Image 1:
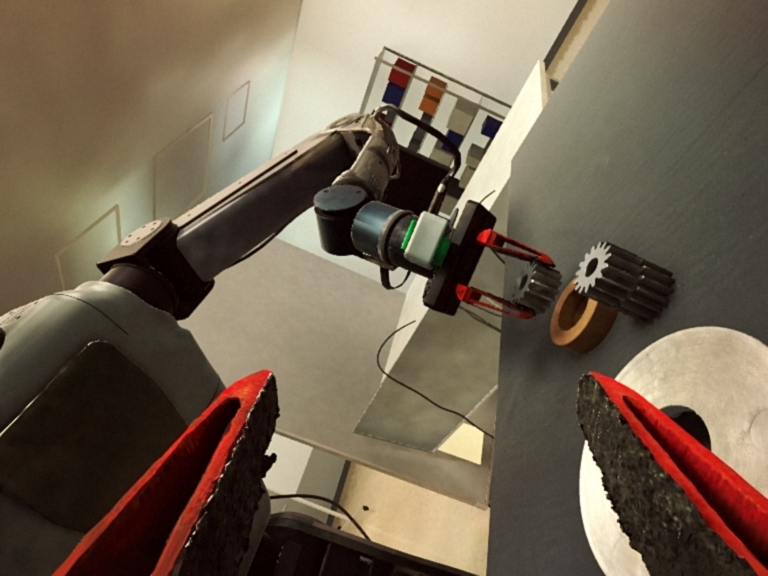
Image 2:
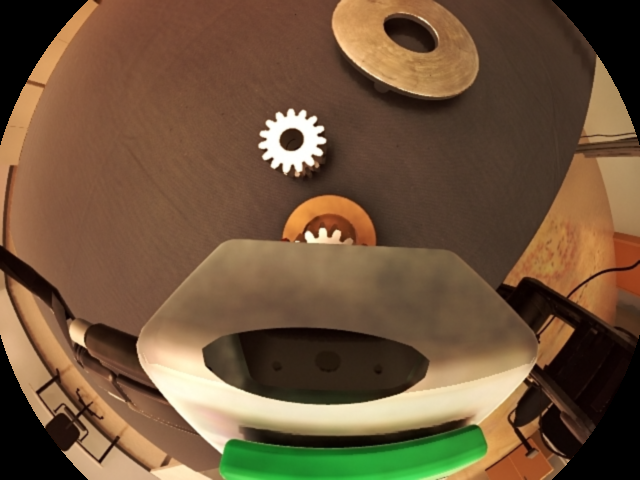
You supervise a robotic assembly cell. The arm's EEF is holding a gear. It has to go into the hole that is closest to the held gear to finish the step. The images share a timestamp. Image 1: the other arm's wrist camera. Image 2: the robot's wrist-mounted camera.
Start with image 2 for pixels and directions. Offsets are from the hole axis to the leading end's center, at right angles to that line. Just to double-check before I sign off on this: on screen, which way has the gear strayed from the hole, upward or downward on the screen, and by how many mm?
Downward, 2.9 mm

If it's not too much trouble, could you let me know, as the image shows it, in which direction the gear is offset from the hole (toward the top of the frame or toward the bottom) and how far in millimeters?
Toward the bottom of the frame, 2.9 mm

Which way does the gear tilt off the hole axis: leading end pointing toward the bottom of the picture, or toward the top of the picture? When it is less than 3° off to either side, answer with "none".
none

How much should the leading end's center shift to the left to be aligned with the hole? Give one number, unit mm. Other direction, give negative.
-3.8
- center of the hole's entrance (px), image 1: (573, 307)
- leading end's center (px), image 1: (548, 293)
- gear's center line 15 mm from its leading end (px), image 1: (533, 286)
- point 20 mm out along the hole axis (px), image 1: (553, 299)
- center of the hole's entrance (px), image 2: (329, 243)
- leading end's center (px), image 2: (324, 254)
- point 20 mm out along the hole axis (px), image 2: (330, 248)
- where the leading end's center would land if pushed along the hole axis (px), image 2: (324, 246)
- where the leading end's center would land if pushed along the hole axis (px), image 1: (573, 303)

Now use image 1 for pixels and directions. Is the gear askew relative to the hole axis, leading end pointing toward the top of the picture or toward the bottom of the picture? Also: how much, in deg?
0.9° up
